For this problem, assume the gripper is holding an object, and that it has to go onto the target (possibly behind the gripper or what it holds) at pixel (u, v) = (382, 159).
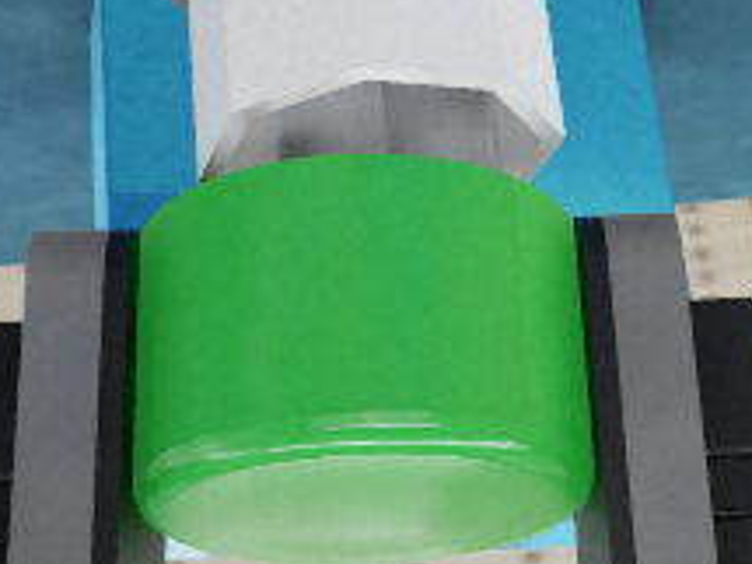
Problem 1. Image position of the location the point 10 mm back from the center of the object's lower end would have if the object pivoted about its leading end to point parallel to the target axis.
(372, 384)

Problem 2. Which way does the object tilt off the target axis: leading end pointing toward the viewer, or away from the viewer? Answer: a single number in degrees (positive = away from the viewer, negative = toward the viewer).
-1.2

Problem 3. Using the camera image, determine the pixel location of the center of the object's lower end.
(359, 251)

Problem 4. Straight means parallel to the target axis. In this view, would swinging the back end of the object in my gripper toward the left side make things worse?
Yes

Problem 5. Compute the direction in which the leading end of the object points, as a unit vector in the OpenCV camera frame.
[-0.06, -0.91, 0.40]

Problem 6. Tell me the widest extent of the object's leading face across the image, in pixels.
438

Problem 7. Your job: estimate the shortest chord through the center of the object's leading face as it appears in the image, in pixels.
176

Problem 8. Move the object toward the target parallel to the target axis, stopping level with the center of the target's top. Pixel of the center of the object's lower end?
(354, 196)

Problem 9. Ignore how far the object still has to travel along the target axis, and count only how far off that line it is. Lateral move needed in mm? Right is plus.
2.2 mm

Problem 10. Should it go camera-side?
Yes.

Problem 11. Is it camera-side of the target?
No.

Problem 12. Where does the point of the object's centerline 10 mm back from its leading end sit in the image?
(363, 386)
